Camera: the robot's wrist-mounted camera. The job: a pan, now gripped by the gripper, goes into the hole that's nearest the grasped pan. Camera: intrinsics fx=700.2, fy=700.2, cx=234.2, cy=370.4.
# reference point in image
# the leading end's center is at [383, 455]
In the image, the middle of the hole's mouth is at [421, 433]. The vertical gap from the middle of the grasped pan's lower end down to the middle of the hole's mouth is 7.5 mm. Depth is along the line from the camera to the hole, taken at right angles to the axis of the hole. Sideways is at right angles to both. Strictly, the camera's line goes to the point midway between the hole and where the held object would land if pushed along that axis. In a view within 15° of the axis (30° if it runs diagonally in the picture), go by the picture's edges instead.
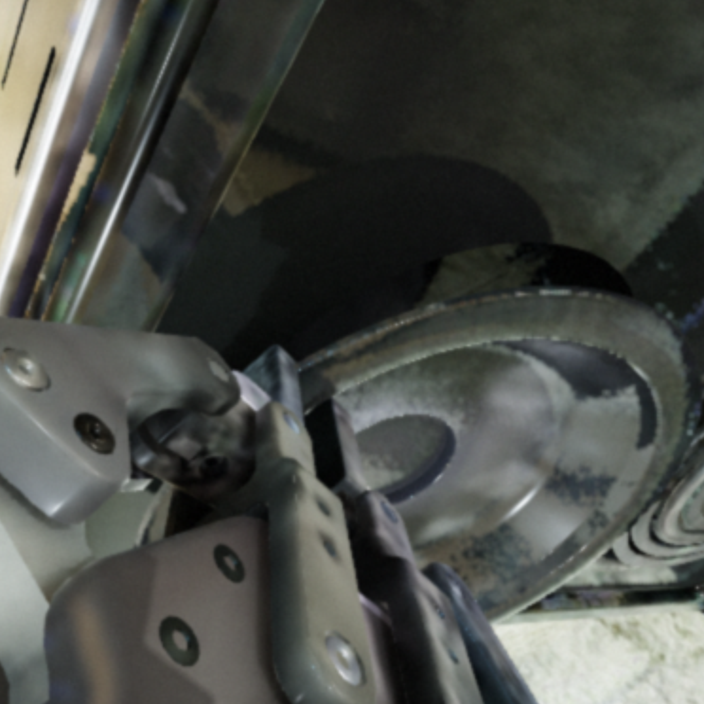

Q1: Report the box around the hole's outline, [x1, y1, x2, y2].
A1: [201, 241, 634, 560]

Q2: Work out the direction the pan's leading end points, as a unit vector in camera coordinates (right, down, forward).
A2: [-0.23, -0.65, 0.72]

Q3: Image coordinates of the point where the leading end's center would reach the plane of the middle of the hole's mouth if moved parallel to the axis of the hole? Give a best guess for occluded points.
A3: [374, 439]

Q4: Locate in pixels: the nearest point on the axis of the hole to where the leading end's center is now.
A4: [430, 449]

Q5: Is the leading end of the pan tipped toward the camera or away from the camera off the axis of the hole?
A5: Away

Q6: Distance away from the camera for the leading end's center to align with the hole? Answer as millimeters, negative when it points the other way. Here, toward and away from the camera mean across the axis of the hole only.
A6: 12.2
